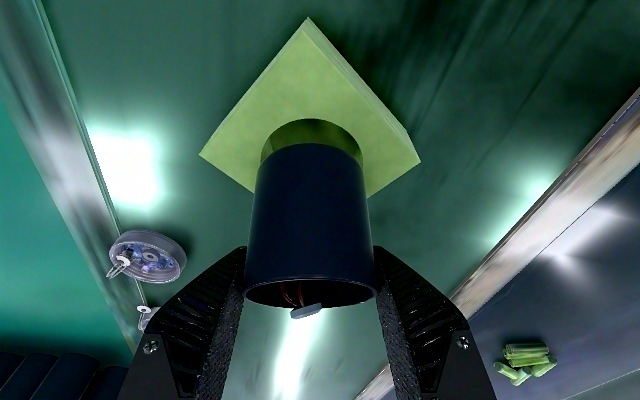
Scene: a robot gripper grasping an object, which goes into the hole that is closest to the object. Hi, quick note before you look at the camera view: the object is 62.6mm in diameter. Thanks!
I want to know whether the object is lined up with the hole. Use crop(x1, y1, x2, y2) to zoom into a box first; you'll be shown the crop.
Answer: crop(80, 40, 420, 380)
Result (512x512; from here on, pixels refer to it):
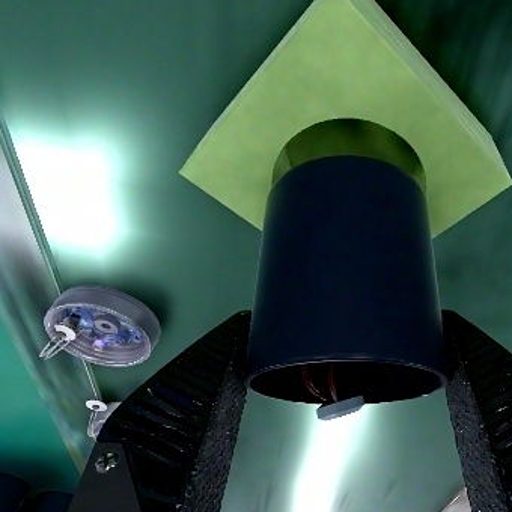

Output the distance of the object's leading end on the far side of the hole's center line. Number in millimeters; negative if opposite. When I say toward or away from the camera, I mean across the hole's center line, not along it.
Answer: 0.7

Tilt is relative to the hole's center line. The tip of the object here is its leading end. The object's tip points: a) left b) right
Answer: a

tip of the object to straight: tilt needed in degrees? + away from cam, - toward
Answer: +19°

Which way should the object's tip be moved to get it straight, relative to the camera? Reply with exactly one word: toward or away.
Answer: away

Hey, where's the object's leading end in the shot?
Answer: (347, 207)

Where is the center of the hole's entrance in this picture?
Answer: (349, 191)

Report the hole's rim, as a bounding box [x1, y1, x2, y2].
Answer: [271, 118, 427, 250]

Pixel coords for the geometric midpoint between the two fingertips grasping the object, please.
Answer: (346, 302)

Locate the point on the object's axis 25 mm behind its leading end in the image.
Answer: (347, 262)

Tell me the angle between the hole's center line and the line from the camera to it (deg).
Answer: 33

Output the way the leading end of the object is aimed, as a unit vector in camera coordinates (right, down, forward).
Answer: [-0.02, -0.86, 0.52]

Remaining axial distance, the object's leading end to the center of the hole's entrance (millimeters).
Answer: 10.2 mm

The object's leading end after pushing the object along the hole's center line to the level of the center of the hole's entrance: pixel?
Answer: (348, 193)
